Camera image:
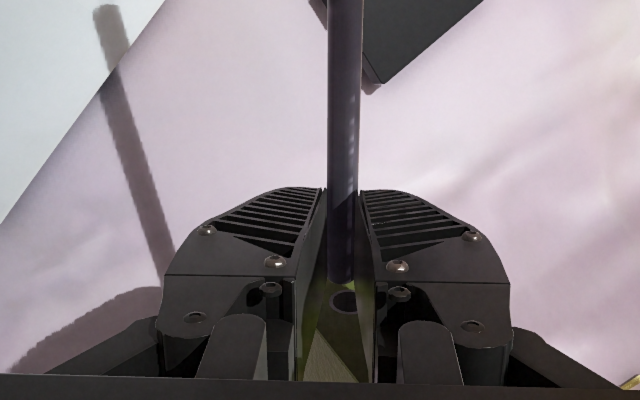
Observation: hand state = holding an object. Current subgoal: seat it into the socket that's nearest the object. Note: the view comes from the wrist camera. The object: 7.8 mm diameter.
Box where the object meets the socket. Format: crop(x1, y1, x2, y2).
crop(270, 150, 430, 310)
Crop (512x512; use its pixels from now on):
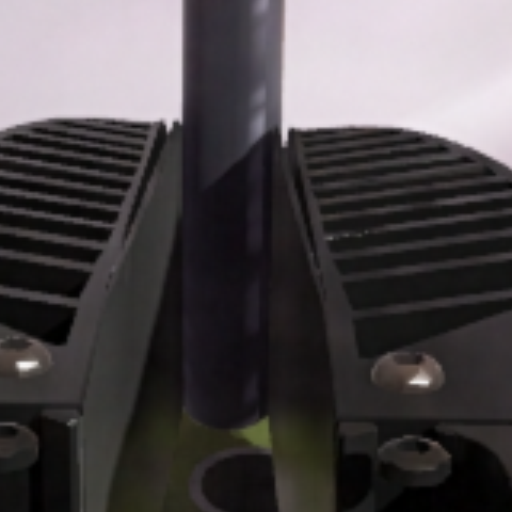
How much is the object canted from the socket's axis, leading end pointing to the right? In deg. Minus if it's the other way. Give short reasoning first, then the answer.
Leading end at (227, 409)
30 mm back along its center line: (232, 92)
If it were straight, that would be at (230, 94)
The difference has a component of 1.9 px to the right
At about 12.65 px/mm, that's 1.9 / 12.65 = 0.2 mm
Its tail end leans asin(0.2 / 30) = 0° that way
Answer: 0
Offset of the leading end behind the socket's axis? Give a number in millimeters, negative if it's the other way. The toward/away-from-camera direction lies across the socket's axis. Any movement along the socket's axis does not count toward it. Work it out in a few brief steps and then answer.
Leading end at (227, 409), socket at (254, 485)
Gap along the axis ≈ 5.0 mm
Pushed straight in, it lands at (226, 457)
Its miss has a component of 27.3 px away from the viewer
Scale that way ≈ 6.93 px/mm
Offset = 27.3 / 6.93 = 3.9 mm
Answer: 3.9
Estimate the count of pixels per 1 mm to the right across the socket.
11.7
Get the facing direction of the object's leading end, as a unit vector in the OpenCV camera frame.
[0.00, 0.89, 0.45]
